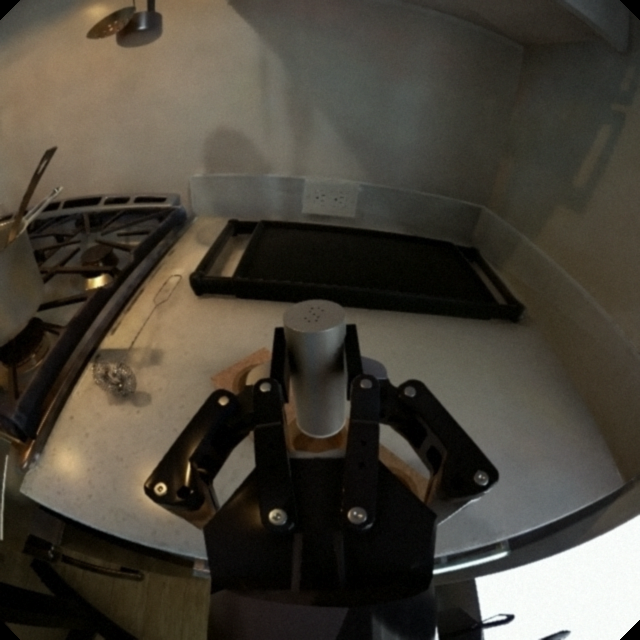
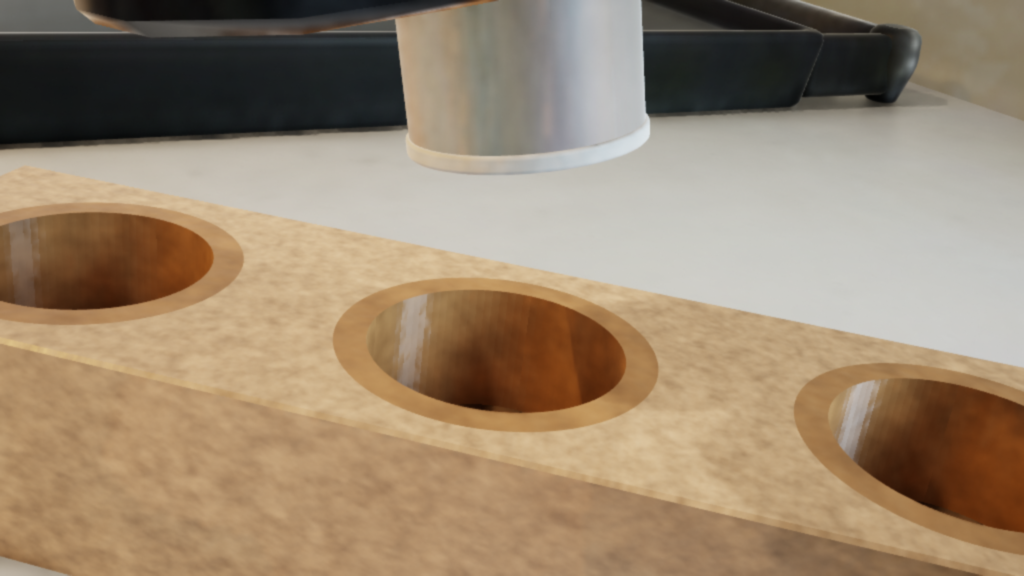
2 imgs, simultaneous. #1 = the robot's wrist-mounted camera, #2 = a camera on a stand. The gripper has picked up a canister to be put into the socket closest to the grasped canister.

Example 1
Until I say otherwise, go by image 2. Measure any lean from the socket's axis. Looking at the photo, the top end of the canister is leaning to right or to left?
left
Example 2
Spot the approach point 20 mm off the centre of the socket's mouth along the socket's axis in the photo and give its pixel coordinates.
(511,219)
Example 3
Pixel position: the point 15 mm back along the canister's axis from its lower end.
(519,29)
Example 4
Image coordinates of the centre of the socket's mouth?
(497,345)
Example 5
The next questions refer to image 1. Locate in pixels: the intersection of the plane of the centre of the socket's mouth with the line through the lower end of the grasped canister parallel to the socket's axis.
(316,440)
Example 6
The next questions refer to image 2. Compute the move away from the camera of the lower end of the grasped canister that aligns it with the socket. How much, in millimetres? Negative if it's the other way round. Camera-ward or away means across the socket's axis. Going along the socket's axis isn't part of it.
2.1
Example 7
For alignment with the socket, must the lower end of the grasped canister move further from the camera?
Yes
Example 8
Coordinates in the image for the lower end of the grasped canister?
(528,141)
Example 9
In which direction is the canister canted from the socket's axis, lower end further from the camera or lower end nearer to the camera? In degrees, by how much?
Nearer, 2°
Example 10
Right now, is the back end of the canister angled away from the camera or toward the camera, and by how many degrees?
Away from the camera, 2 degrees
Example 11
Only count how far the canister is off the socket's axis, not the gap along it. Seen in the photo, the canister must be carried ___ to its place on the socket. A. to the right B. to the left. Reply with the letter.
B
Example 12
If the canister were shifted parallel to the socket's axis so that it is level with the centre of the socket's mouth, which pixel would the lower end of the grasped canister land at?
(502,352)
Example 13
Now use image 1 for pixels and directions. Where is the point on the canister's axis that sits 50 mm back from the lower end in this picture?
(317,360)
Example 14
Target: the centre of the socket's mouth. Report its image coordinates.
(317,437)
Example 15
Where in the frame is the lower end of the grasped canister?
(320,418)
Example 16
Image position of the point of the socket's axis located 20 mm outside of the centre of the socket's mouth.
(319,424)
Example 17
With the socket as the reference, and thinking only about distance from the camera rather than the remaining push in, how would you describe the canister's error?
Closer to the camera than the target
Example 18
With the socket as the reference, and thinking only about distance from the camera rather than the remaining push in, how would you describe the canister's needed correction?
Further from the camera
